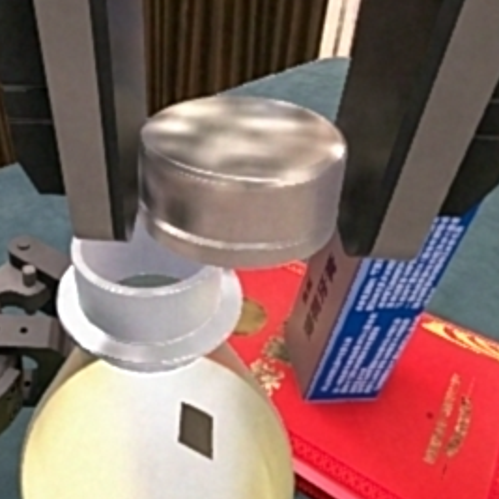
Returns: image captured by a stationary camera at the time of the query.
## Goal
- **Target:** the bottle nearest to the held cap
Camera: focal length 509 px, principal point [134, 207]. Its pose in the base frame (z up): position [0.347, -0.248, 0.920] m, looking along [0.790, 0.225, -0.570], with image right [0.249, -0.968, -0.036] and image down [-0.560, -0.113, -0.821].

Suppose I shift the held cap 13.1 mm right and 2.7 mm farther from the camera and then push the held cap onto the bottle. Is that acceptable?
No. That move goes the wrong way. Move the held cap 13.1 mm left and 2.7 mm farther from the camera. Then push it straight on.
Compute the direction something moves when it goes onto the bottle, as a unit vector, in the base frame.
[0.00, 0.00, -1.00]
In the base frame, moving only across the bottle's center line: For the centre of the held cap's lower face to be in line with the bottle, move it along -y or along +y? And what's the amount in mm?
+y, 13.4 mm
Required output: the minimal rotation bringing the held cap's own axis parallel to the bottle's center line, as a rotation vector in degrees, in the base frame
[0, -2, 0]
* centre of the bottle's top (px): [146, 240]
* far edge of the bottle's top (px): [152, 197]
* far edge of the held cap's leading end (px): [228, 163]
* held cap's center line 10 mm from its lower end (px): [239, 146]
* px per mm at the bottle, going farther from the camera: 3.9
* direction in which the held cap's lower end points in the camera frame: [0.03, 0.84, 0.54]
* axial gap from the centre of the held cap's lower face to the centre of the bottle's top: 8.7 mm
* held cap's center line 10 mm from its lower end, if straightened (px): [239, 147]
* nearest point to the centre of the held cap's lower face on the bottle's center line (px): [145, 195]
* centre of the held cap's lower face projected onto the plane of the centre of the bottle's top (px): [229, 254]
